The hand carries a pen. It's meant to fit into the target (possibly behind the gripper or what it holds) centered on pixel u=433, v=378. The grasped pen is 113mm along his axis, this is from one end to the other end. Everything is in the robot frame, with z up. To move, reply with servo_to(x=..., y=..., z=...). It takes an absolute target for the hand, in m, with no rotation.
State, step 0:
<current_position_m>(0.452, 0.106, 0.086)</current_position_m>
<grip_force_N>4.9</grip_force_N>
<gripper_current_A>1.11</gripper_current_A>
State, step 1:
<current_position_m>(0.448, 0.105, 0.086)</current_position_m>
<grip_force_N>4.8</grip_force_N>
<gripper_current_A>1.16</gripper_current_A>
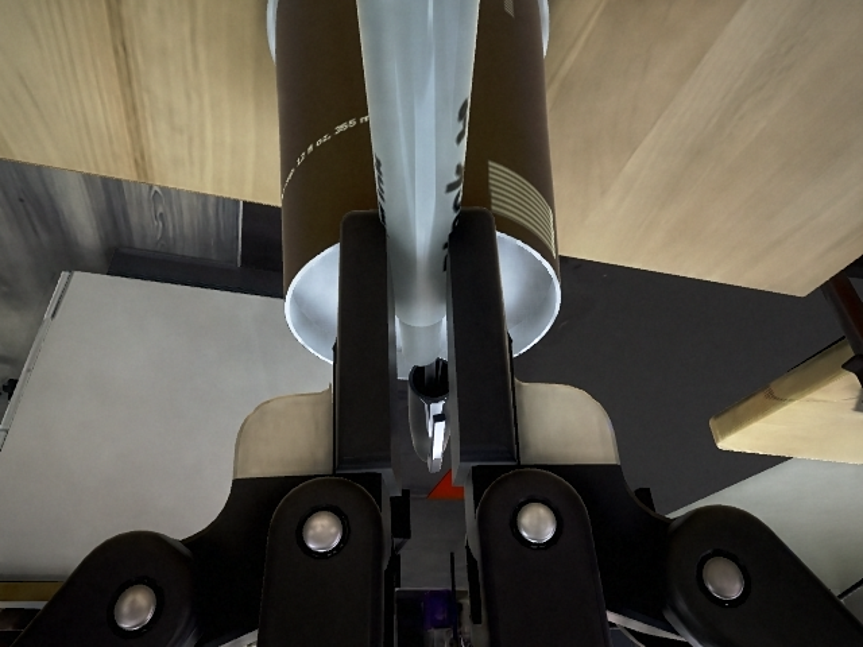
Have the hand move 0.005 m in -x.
servo_to(x=0.443, y=0.105, z=0.086)
